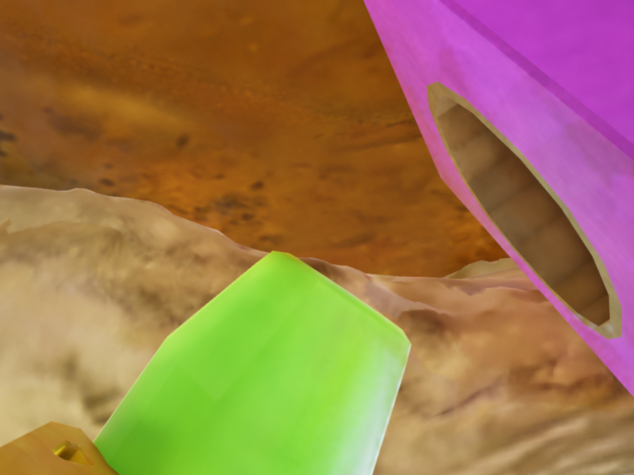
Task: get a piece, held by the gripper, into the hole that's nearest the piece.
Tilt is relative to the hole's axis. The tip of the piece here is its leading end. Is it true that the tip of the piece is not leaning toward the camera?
Yes

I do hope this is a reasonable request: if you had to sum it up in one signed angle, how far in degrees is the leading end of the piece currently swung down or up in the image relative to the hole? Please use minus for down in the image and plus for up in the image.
+21.6°

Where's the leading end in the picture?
(345, 291)

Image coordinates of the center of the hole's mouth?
(516, 211)

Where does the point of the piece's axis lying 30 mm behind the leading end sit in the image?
(228, 466)

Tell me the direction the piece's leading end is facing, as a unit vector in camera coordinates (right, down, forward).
[0.56, -0.83, 0.04]

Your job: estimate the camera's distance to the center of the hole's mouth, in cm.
9.4 cm

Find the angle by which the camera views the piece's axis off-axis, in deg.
88.8 degrees

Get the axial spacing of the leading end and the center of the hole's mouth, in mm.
26.4 mm

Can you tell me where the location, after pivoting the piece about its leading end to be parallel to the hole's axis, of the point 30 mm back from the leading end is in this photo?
(180, 405)

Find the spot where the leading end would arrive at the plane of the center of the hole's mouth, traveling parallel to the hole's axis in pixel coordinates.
(500, 184)
